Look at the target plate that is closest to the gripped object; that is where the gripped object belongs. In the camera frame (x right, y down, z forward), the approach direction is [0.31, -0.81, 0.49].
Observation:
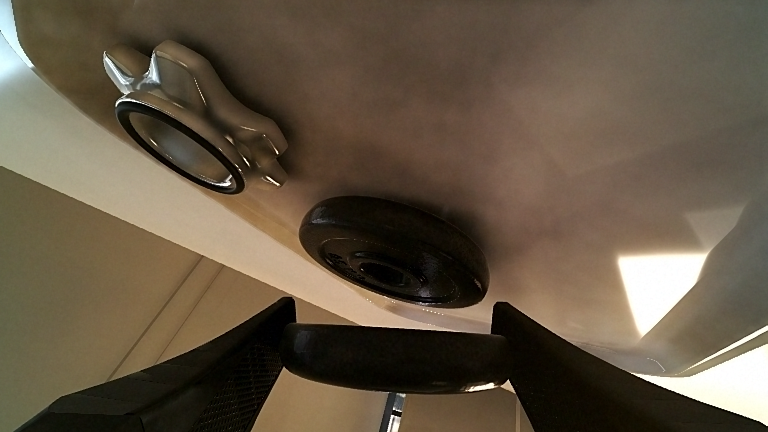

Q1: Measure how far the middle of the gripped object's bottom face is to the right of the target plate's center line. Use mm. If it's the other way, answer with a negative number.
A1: 11.9
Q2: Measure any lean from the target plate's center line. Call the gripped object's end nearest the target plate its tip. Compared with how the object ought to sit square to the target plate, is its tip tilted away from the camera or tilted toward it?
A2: Toward it
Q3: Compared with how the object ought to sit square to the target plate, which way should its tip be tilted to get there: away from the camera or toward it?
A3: Away from the camera
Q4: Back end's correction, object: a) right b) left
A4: b
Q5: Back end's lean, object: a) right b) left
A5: a
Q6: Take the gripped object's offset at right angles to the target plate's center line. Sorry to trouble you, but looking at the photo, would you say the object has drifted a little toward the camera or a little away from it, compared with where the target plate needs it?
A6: away
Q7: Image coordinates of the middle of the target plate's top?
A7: (383, 276)
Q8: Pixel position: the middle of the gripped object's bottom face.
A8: (393, 329)
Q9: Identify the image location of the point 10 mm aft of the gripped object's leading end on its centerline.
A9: (392, 354)
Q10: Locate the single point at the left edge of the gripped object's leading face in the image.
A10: (292, 322)
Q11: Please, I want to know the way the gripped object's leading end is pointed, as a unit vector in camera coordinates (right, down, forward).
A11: [0.05, -0.90, 0.43]
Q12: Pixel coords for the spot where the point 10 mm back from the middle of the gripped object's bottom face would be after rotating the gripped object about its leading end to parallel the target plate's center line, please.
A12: (386, 353)
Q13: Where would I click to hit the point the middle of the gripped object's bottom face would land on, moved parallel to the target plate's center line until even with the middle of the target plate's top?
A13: (405, 285)
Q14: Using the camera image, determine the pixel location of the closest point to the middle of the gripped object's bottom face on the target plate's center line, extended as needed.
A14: (369, 319)
